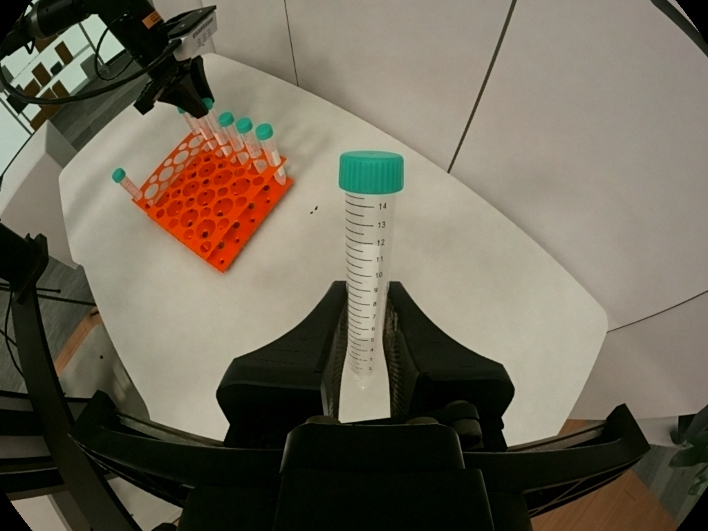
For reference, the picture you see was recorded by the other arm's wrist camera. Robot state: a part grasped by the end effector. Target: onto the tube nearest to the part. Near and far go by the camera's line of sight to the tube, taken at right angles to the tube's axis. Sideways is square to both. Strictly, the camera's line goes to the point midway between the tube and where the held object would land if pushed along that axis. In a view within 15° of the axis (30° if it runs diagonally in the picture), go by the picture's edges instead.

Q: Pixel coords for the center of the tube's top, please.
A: (209,112)
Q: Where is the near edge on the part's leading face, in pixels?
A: (207,111)
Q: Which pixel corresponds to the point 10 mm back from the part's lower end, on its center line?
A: (204,101)
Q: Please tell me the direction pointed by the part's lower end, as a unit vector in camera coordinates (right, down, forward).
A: [-0.16, 0.38, 0.91]
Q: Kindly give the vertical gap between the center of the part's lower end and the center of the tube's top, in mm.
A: 7.6
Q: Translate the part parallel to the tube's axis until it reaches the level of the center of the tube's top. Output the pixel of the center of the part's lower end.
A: (208,111)
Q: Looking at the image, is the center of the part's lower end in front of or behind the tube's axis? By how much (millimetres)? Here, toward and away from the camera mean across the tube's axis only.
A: Hard to tell from this view: probably between 0.0 mm and 13.0 mm behind. I'd look again from closer, or from another side.
